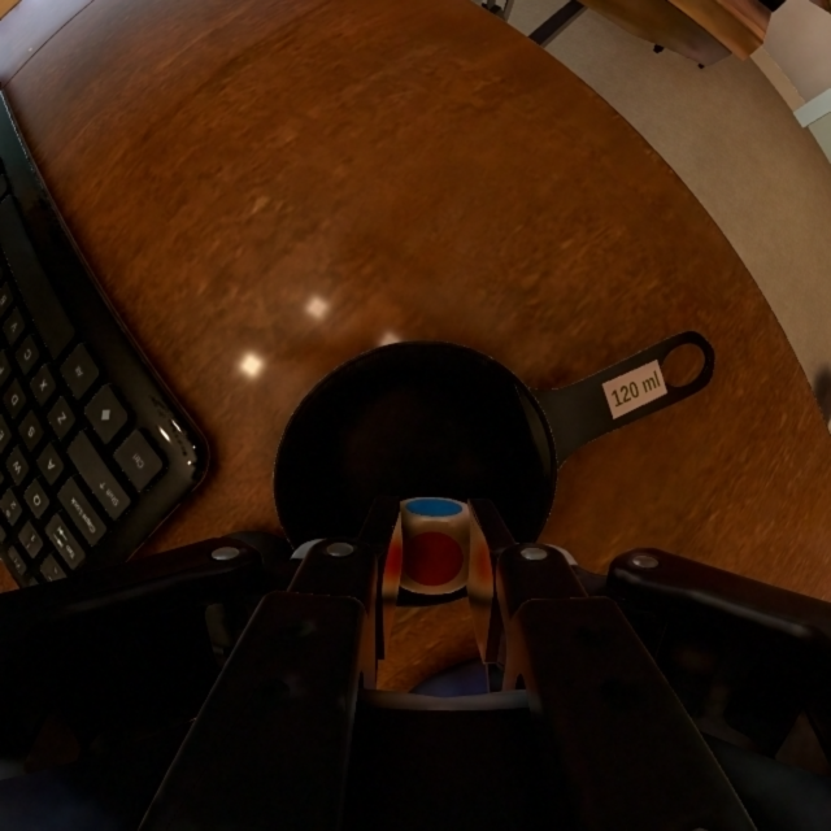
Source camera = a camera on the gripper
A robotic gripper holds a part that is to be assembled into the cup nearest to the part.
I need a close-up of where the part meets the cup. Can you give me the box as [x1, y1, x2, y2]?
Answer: [210, 220, 700, 710]
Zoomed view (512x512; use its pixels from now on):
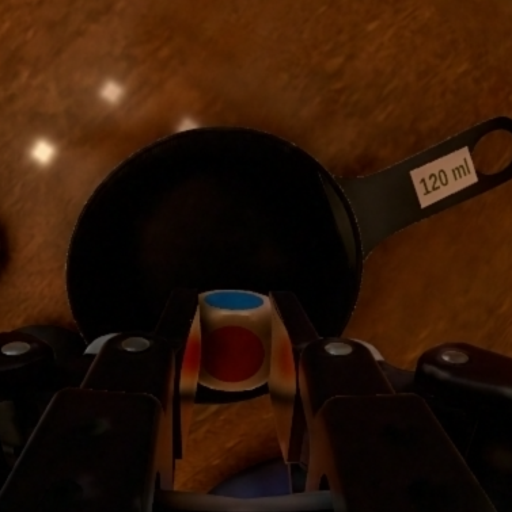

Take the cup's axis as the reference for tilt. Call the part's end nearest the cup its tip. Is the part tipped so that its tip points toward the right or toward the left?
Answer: Its tip points toward the right.

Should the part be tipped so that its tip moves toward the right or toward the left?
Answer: Its tip should move toward the left.

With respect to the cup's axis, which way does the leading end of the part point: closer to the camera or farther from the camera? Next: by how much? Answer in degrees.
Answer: 1 deg closer

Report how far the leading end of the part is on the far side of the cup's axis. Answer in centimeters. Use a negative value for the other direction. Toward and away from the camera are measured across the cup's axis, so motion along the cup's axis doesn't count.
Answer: +1.4

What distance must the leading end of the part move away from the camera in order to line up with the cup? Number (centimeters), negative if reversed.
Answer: -1.4

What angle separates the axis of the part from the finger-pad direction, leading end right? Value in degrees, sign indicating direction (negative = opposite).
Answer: +1
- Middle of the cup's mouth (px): [216, 275]
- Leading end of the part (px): [231, 323]
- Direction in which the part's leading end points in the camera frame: [0.04, -0.09, 1.00]
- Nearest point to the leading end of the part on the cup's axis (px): [216, 277]
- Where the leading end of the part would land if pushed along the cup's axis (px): [230, 320]
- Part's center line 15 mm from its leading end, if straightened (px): [237, 342]
